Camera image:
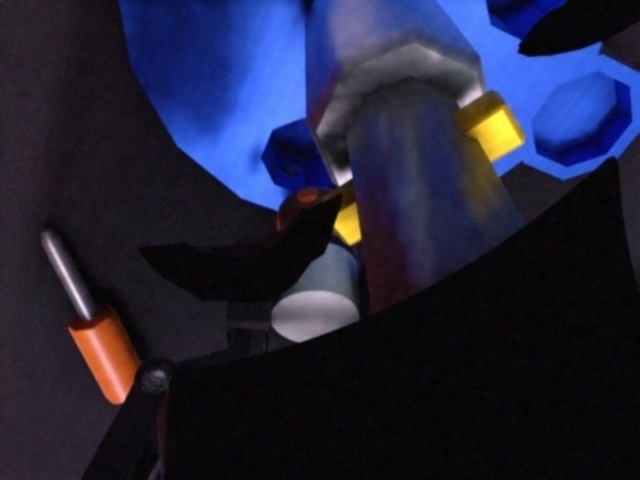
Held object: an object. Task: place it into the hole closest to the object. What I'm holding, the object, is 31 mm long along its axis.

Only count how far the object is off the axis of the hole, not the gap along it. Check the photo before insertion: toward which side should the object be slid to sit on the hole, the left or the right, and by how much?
The left, 2 mm

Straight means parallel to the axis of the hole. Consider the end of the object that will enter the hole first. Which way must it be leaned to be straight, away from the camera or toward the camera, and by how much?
Away from the camera, 10°

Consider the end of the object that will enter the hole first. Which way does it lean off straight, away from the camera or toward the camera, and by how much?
Toward the camera, 10°

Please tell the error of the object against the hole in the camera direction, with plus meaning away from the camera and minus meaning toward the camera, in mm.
+12 mm

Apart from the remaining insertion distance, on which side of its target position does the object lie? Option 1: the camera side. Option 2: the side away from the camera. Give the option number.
2

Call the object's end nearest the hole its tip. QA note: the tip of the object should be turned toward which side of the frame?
Left

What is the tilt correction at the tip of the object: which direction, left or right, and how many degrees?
Left, 2°
